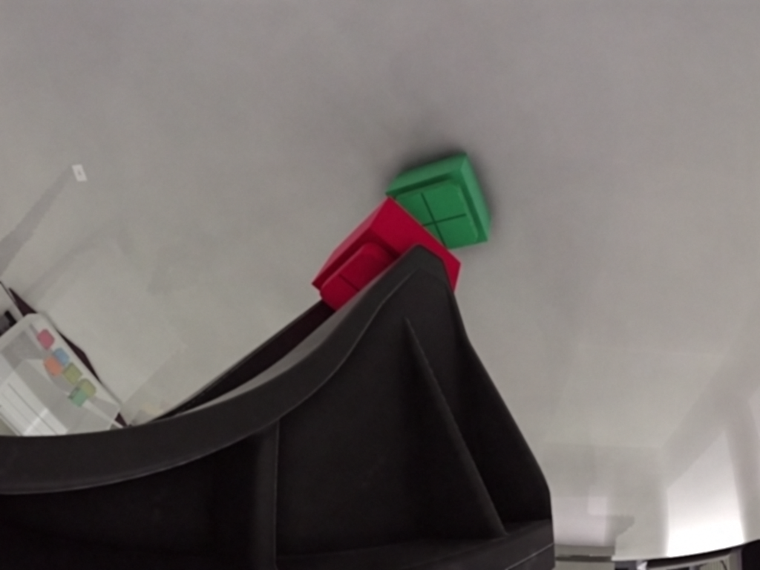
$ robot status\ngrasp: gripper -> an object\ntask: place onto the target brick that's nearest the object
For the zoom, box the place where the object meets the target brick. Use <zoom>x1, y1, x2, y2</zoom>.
<zoom>270, 130, 530, 390</zoom>
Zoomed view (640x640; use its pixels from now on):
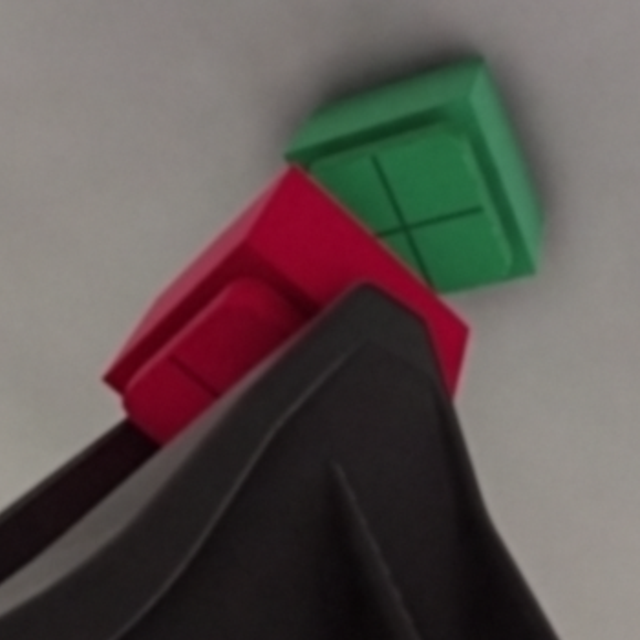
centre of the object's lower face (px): (306, 311)
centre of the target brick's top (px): (405, 228)
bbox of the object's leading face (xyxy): [155, 161, 471, 435]
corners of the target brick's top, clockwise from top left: (293, 177), (455, 128), (514, 281), (361, 316)
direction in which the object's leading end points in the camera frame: [0.29, -0.61, 0.74]
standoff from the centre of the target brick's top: 24 mm
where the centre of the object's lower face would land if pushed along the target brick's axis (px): (348, 225)
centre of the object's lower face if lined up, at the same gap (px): (371, 316)
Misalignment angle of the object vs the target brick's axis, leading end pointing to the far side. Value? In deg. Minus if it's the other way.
0
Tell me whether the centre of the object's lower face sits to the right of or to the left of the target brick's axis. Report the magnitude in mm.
left, 8 mm
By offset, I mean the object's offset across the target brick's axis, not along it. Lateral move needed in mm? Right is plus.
8 mm
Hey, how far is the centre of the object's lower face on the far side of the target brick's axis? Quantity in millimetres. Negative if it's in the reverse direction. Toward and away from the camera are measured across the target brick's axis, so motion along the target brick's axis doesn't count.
4
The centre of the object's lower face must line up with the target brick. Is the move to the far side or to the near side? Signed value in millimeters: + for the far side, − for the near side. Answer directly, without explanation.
-4
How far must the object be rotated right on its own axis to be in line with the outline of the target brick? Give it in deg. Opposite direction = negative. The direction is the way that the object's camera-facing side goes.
24
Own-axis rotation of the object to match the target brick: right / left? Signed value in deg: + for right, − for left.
24
